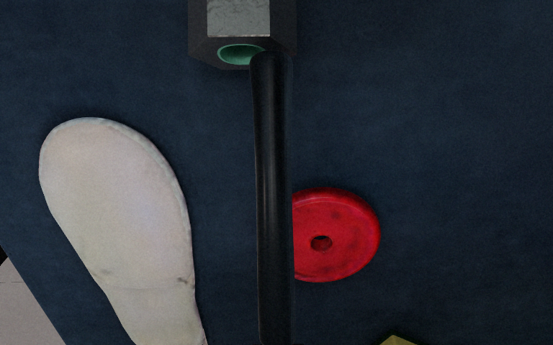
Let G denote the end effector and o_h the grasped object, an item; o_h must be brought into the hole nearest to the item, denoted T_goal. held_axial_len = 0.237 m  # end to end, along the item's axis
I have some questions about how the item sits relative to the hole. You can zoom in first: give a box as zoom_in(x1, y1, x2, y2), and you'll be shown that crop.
zoom_in(160, 0, 420, 260)
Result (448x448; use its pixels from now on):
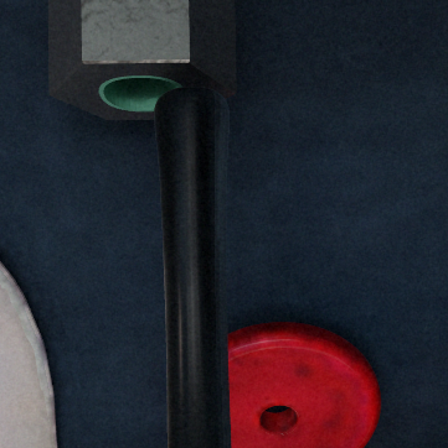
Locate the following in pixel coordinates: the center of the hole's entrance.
[143, 95]
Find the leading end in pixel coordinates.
[191, 97]
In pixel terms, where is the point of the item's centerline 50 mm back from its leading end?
[195, 283]
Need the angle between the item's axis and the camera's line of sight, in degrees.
72°
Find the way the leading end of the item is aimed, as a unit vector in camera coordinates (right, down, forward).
[-0.02, -1.00, 0.00]
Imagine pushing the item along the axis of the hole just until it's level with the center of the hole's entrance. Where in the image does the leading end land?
[191, 82]
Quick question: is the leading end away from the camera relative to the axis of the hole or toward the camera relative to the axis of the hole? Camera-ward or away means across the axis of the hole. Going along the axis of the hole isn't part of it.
toward
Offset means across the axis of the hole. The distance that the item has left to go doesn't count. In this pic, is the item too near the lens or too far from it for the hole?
Too near
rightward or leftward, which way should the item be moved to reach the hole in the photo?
leftward
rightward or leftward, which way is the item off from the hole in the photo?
rightward
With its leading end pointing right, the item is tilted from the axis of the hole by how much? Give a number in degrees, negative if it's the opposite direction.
0
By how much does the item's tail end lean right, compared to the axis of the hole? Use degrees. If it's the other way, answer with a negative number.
0
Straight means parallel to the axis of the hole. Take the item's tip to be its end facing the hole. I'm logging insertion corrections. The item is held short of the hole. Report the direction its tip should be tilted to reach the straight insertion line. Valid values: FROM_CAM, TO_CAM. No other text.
FROM_CAM
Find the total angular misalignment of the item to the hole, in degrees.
2°
